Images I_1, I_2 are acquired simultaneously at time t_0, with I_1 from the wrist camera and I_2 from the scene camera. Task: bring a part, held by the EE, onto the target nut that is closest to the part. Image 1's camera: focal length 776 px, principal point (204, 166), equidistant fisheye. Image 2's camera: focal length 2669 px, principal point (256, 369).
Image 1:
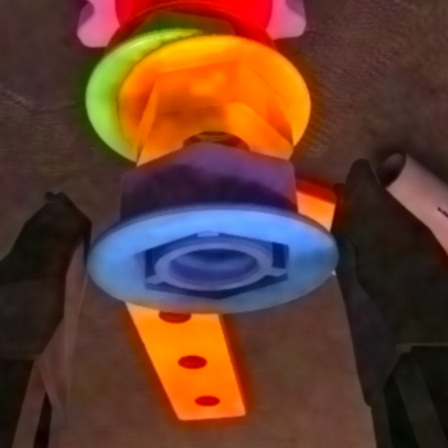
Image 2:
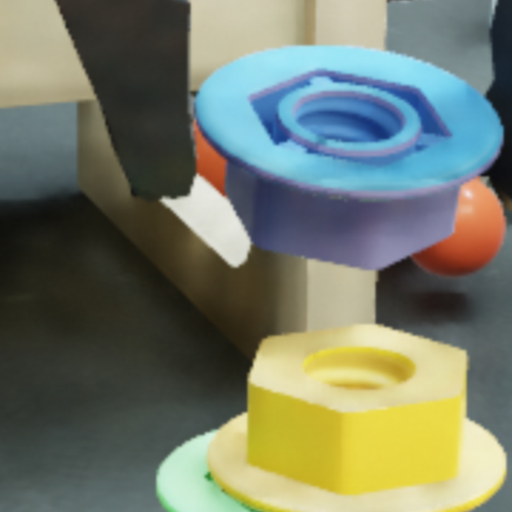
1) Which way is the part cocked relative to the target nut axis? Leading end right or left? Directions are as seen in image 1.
left
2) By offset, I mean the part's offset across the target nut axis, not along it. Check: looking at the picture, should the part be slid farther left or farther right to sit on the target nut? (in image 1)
Farther right
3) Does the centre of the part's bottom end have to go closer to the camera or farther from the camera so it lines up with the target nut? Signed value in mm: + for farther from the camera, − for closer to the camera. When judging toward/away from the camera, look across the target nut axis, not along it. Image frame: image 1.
10
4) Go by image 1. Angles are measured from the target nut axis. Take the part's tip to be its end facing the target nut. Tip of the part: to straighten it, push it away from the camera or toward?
Away
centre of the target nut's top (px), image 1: (213, 159)
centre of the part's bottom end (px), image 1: (210, 191)
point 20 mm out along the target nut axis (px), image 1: (214, 256)
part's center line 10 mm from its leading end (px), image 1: (212, 254)
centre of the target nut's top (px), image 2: (359, 365)
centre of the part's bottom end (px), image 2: (337, 210)
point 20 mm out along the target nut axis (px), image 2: (364, 197)
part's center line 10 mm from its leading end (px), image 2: (347, 133)
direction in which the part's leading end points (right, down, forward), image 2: [-0.09, 0.84, 0.54]
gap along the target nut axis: 15 mm
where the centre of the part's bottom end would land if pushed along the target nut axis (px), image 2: (334, 335)
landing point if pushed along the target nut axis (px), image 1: (209, 117)
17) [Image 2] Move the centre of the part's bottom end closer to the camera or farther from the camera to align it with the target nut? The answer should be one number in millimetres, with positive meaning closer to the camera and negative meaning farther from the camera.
9
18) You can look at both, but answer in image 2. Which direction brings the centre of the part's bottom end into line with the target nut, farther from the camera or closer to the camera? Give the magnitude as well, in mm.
closer, 9 mm
